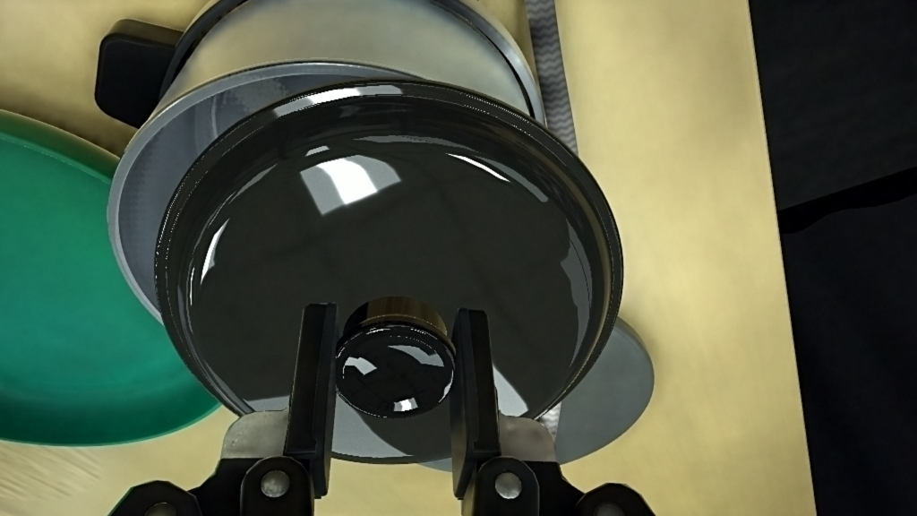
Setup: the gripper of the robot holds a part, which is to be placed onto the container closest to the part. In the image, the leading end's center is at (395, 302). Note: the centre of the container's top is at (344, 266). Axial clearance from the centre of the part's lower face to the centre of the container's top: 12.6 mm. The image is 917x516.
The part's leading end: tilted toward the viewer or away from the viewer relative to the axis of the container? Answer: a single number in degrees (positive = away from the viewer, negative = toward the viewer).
12
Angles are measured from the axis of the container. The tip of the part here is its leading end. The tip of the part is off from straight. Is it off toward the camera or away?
away
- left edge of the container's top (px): (108, 250)
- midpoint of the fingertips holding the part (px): (396, 329)
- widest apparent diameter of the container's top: 461 px
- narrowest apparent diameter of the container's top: 328 px
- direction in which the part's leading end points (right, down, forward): [-0.07, -0.54, 0.84]
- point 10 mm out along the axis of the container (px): (341, 292)
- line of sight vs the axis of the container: 46°
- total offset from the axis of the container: 14 mm
